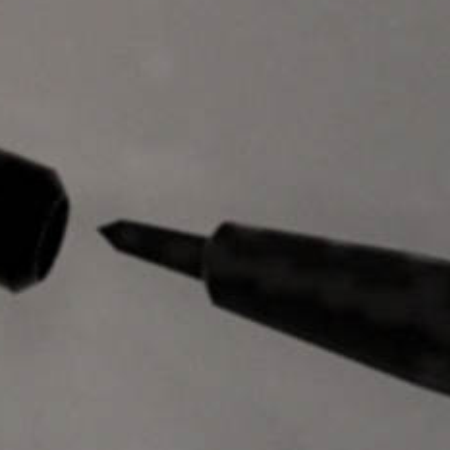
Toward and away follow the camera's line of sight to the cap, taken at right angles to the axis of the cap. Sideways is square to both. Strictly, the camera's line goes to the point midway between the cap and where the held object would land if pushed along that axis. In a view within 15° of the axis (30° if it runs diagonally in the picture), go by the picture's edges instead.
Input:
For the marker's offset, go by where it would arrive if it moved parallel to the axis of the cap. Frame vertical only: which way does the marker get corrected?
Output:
Toward the bottom
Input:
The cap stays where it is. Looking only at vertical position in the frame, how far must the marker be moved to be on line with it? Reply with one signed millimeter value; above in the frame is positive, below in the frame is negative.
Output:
-2 mm
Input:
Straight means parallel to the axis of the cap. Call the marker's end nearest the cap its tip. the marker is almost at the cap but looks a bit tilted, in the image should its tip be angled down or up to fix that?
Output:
its tip should be angled up.
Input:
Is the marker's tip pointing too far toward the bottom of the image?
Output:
Yes
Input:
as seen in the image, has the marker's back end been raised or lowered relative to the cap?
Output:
it's been raised.
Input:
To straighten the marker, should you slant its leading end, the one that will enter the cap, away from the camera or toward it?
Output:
toward
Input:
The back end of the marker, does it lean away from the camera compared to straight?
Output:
No
